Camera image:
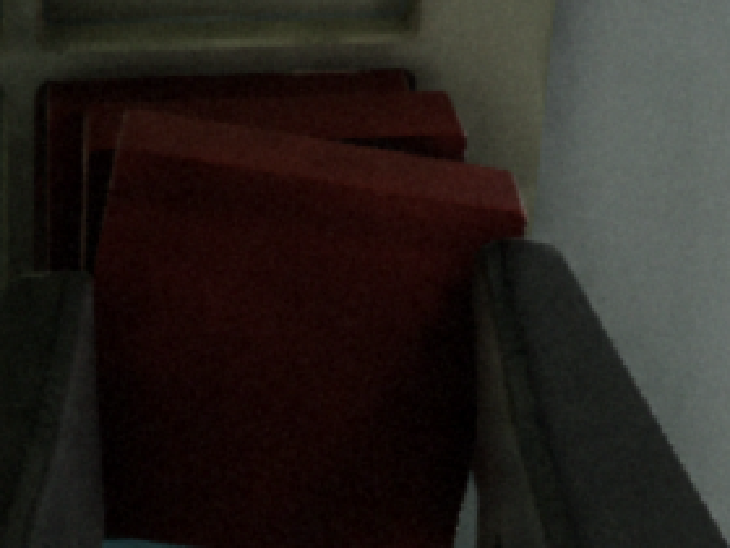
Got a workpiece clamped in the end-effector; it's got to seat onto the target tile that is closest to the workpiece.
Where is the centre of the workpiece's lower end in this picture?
(285, 319)
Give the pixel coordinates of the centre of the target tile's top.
(271, 307)
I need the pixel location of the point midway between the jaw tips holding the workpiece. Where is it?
(285, 317)
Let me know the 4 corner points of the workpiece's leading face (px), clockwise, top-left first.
(125, 104), (516, 169), (436, 524), (57, 467)
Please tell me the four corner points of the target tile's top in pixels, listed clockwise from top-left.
(84, 148), (470, 130), (441, 452), (75, 483)
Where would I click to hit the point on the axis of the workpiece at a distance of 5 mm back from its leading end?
(285, 369)
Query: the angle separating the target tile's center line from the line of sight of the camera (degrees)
39°
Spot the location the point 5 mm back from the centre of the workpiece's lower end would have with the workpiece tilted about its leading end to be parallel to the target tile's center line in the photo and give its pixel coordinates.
(296, 376)
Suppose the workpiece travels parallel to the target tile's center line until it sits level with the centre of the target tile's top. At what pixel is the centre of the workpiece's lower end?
(276, 278)
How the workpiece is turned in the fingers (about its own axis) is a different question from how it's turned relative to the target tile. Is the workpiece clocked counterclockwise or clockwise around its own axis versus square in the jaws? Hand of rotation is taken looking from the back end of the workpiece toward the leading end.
clockwise
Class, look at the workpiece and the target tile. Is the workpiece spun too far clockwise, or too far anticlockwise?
clockwise
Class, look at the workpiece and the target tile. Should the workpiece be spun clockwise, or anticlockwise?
anticlockwise
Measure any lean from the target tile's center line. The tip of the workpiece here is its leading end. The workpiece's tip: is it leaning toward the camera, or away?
away
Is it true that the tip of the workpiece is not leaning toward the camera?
Yes
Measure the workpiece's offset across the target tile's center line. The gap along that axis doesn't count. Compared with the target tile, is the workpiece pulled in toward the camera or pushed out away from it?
Pulled in
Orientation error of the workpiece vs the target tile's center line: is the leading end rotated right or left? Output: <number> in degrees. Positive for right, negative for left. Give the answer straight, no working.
6
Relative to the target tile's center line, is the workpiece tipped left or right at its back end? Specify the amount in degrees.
left, 6°
